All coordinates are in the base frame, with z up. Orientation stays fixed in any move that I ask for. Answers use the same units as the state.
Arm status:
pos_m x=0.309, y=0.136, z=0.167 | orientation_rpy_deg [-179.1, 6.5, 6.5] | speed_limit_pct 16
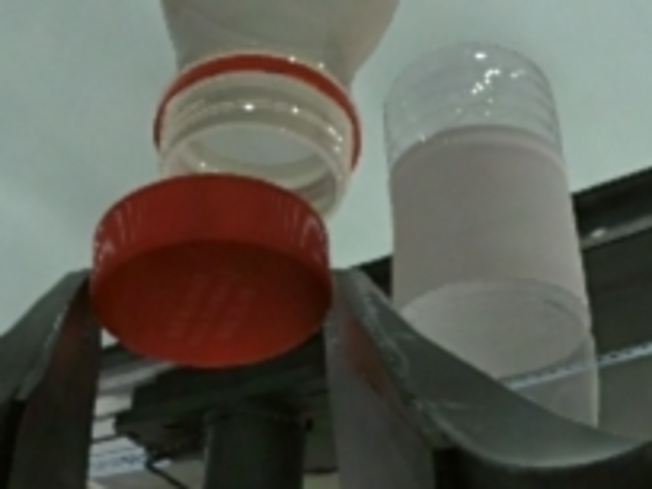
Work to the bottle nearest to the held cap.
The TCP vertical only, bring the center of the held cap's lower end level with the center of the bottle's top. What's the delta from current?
x=0.000, y=0.000, z=-0.017
